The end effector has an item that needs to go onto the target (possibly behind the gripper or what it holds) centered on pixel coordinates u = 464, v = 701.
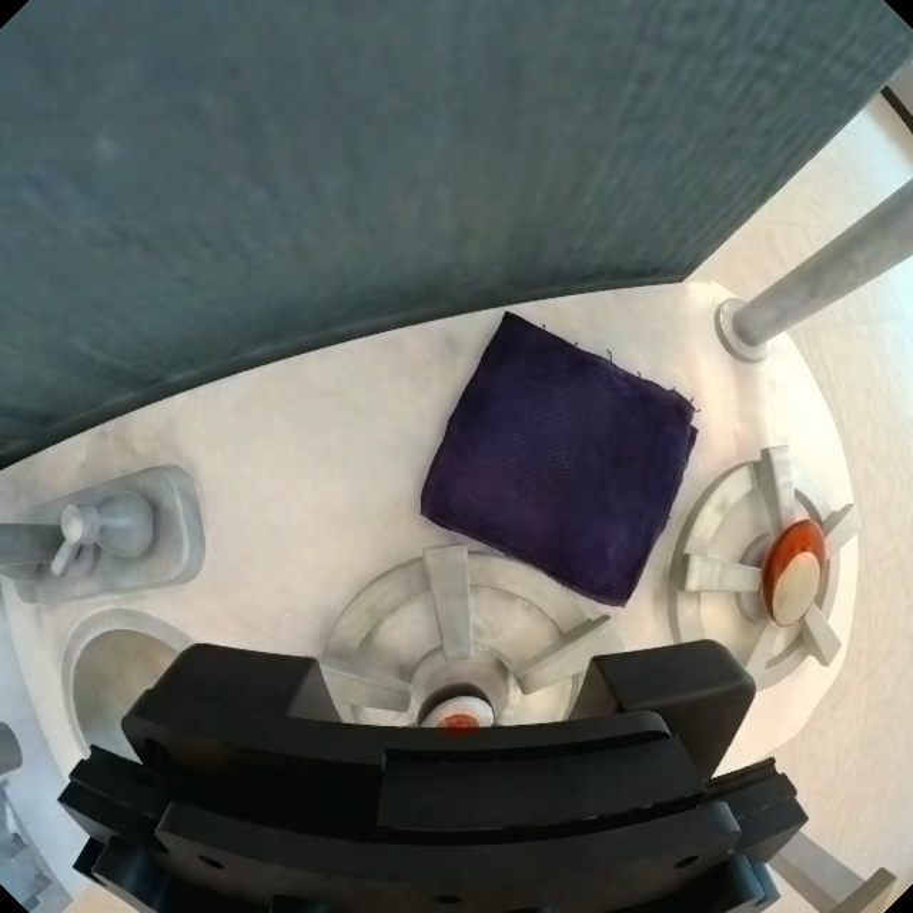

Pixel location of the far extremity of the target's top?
(468, 735)
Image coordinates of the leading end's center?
(452, 717)
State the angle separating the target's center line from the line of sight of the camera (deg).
25
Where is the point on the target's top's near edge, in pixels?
(461, 664)
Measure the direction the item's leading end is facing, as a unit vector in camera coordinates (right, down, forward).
[-0.10, 0.30, 0.95]
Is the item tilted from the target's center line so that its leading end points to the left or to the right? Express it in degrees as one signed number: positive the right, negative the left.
-4
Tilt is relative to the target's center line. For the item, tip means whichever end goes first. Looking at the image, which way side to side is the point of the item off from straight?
Left
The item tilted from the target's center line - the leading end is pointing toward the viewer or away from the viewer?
Away
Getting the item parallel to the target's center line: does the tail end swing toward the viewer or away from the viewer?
Away
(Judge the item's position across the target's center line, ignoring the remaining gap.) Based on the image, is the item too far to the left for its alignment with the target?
Yes
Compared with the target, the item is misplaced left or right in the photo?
Left
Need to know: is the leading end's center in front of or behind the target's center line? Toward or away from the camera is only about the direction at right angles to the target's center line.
Behind
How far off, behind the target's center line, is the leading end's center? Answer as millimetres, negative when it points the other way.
3
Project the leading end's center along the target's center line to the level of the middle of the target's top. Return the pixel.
(452, 707)
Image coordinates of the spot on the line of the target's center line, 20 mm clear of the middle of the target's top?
(467, 721)
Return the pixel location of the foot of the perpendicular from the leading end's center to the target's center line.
(466, 711)
